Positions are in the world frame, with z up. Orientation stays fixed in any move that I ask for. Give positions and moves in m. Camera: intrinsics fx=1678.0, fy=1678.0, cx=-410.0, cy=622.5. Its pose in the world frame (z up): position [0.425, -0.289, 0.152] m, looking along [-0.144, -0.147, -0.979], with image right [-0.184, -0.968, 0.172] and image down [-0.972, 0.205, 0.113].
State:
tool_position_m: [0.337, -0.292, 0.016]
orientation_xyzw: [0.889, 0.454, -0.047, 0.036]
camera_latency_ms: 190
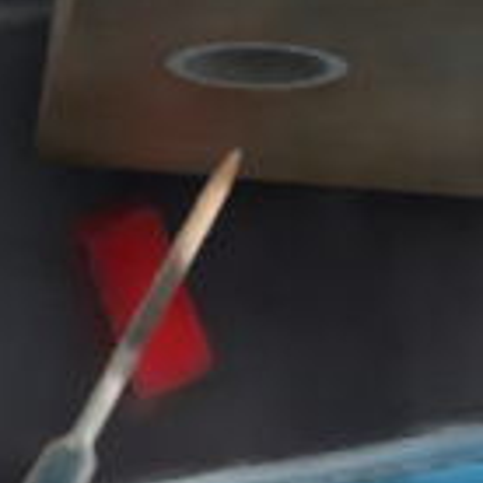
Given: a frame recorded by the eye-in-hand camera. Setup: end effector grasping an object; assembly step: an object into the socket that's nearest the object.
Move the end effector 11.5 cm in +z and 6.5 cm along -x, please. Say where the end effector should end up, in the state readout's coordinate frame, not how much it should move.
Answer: [0.272, -0.292, 0.131]
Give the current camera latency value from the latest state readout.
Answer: 190 ms
